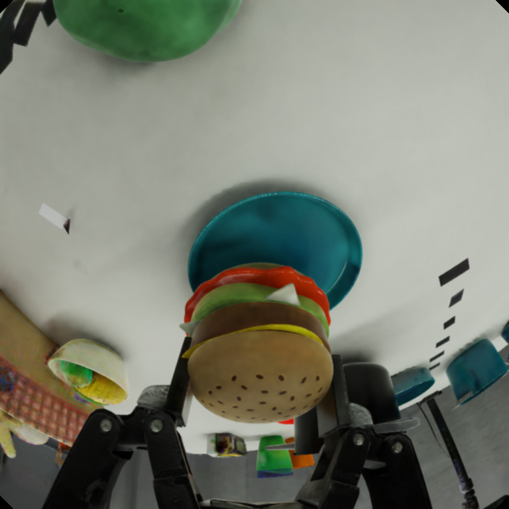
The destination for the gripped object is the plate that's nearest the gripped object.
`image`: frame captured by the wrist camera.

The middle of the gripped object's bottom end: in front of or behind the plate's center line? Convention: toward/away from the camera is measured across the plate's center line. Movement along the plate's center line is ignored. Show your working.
Leading end at [259, 310], plate at [278, 277]
Gap along the axis ≈ 7.4 mm
Pushed straight in, it lands at [258, 301]
Its miss has a component of 20.4 px away from the viewer
Scale that way ≈ 1.24 px/mm
Offset = 20.4 / 1.24 = 16.5 mm
Final answer: Behind
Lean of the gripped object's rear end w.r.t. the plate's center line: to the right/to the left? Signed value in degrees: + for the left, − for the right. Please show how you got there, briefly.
Leading end at [259, 310]
50 mm back along its center line: [262, 389]
If it were straight, that would be at [267, 392]
The difference has a component of 4.3 px to the left
At about 2.27 px/mm, that's 4.3 / 2.27 = 1.9 mm
Its rear end leans asin(1.9 / 50) = 2° that way, so its leading end points to the right
Final answer: 2
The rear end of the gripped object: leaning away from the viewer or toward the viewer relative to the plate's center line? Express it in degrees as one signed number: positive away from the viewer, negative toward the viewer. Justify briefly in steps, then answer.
If it were straight, the gripped object would be seen about 49° from end-on
It's seen about 45° from end-on
Its rear end leans 49 - 45 = 4° toward the viewer, so its leading end points away from the viewer
Final answer: -4
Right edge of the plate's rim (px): [360, 263]
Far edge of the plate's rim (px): [283, 329]
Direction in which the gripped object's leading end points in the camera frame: [-0.01, -0.53, 0.85]
